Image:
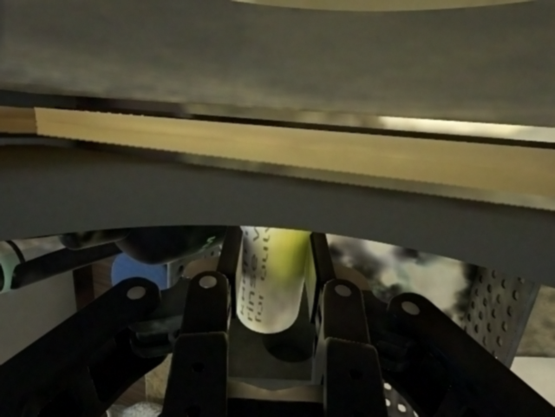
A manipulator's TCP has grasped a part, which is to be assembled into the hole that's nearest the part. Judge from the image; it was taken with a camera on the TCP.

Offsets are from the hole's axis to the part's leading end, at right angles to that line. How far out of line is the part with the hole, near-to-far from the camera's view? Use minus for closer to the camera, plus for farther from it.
-4 mm
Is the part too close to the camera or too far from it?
Too close
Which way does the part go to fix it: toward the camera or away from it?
Away from the camera, 4 mm.
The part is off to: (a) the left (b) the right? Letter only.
a
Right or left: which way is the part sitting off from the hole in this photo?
left
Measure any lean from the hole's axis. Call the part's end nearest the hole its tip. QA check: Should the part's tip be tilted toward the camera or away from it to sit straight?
The tip should be tilted 4° away from the camera.
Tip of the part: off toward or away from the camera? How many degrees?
Toward, 4°
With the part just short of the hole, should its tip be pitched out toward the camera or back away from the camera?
Back away from the camera
